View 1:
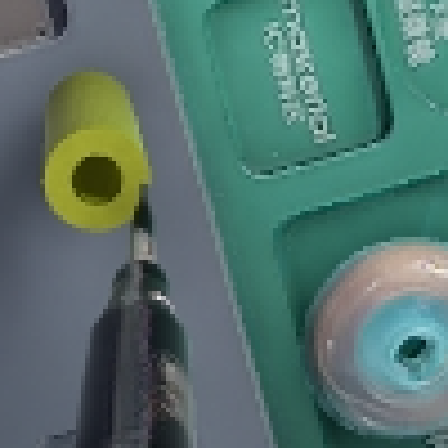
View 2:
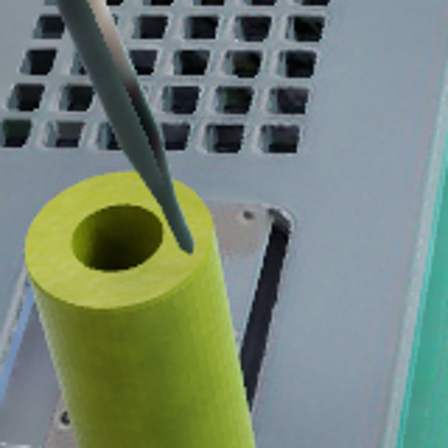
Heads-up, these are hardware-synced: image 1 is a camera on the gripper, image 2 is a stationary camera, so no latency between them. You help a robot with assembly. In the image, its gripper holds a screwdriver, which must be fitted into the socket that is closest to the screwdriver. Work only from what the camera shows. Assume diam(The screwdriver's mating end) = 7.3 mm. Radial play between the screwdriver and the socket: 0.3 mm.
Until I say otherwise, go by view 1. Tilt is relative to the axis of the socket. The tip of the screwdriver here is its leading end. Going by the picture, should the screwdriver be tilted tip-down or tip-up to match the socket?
tip-down
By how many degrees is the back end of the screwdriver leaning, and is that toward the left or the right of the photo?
4°, toward the left.
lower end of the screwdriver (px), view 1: [144, 182]
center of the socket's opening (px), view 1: [97, 180]
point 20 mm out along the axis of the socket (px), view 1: [101, 215]
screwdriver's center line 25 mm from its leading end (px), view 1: [142, 251]
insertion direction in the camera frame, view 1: [-0.02, -0.24, 0.97]
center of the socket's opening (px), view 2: [117, 237]
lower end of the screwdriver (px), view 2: [190, 253]
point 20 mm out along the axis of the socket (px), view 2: [75, 63]
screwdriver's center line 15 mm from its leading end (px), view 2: [140, 137]
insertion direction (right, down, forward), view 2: [0.22, 0.67, 0.71]
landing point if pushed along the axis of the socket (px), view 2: [192, 260]
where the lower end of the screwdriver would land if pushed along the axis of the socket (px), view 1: [144, 181]
